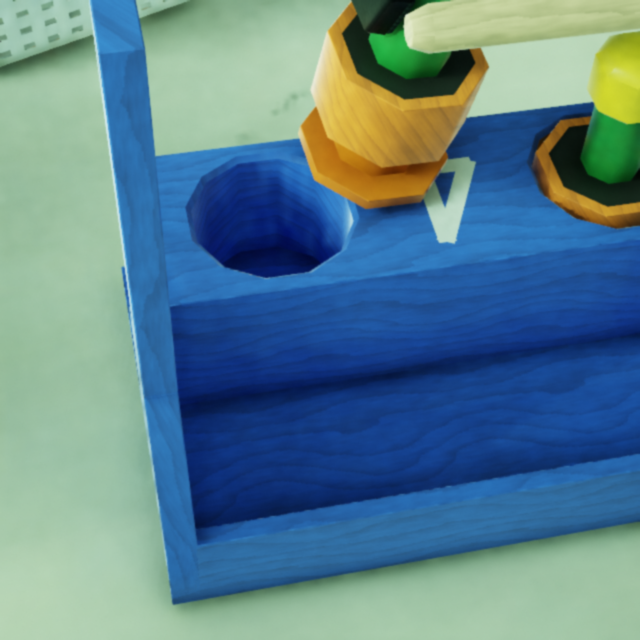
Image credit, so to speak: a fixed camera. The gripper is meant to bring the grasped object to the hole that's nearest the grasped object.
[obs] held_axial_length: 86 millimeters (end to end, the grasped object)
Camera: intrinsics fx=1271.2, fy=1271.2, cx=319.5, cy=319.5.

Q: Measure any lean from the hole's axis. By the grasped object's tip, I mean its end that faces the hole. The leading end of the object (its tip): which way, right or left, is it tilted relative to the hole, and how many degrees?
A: Left, 9.6°

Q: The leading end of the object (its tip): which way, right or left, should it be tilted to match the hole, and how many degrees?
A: Right, 9.6°

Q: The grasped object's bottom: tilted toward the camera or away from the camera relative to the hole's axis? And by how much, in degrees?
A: away, 6.3°

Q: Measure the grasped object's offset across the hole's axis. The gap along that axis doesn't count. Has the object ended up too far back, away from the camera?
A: Yes

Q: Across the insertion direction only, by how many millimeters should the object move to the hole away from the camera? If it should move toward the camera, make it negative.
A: -21.2 mm

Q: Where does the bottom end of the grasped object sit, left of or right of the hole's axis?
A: right
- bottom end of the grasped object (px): [371, 149]
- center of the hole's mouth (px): [272, 212]
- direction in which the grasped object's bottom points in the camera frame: [-0.20, 0.51, 0.84]
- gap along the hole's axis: 0.0053 m
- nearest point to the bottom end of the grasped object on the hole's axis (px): [272, 199]
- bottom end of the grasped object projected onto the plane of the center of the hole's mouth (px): [370, 163]
